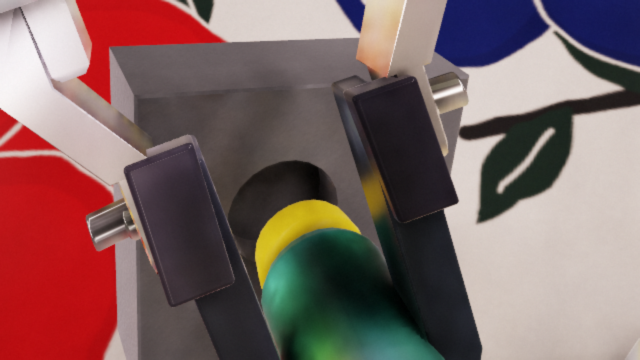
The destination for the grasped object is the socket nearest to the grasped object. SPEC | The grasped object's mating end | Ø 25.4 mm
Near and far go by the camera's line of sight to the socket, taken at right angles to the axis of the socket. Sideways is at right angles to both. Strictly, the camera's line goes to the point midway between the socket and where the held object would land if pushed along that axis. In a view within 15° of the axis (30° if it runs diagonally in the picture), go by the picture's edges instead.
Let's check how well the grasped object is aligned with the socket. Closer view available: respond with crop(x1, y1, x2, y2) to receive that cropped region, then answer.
crop(150, 50, 460, 360)
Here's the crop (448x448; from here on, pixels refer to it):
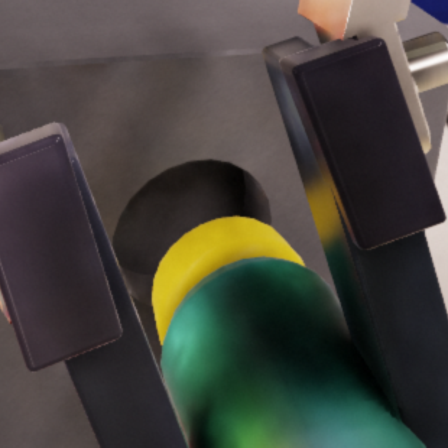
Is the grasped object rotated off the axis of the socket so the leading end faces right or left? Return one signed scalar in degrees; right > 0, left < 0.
+3
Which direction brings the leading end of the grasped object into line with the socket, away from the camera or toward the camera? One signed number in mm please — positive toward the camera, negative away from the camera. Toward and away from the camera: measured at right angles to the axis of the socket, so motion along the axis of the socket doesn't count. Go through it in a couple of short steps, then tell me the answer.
Leading end at [217, 271], socket at [193, 237]
Gap along the axis ≈ 8.3 mm
Pushed straight in, it lands at [199, 245]
Its miss has a component of 10.1 px away from the camera
Scale that way ≈ 4.89 px/mm
Offset = 10.1 / 4.89 = 2.1 mm
Final answer: +2.1
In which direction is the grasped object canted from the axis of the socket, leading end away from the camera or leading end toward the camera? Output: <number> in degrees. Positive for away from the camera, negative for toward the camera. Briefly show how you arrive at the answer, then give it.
Leading end at [217, 271]
30 mm back along its center line: [291, 398]
If it were straight, that would be at [294, 384]
The difference has a component of 9.8 px away from the camera
At about 5.13 px/mm, that's 9.8 / 5.13 = 1.9 mm
Its rear end leans asin(1.9 / 30) = 4° that way, so its leading end points toward the camera
Final answer: -4
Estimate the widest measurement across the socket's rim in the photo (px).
171 px
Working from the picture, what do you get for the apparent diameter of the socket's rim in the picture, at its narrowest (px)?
138 px
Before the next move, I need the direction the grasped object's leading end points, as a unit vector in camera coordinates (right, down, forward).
[-0.36, -0.53, 0.77]
